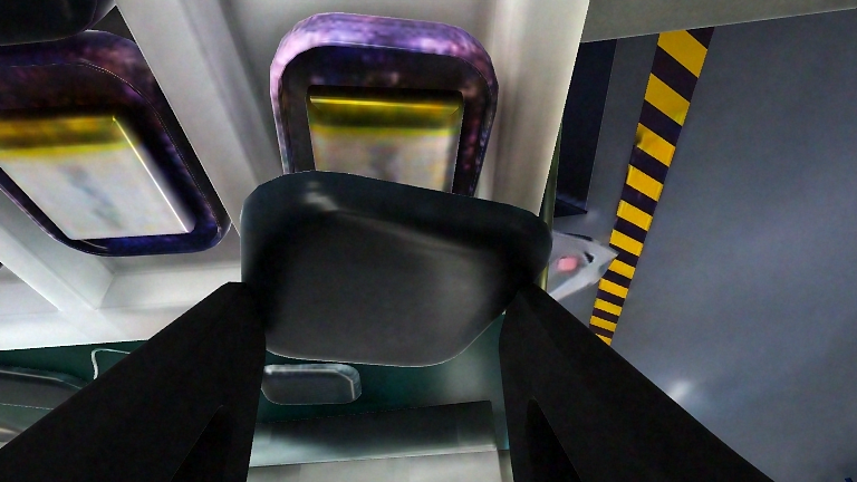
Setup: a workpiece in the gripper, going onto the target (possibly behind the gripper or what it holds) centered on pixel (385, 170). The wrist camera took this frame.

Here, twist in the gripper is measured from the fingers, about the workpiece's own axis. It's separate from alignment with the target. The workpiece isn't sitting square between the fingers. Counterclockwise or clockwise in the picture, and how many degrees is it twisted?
Clockwise, 13.9°
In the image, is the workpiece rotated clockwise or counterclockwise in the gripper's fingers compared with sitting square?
clockwise
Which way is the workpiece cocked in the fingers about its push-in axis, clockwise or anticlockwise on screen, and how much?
clockwise, 13.9°
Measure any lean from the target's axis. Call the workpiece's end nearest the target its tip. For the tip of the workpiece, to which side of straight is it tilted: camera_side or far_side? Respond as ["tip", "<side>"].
["tip", "camera_side"]
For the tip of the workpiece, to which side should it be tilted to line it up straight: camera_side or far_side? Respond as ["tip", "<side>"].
["tip", "far_side"]
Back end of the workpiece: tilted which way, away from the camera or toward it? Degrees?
Away from the camera, 6.1°
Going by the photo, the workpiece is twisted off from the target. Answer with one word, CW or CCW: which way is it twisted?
CW
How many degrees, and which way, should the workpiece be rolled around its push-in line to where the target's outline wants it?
13.7° counterclockwise.
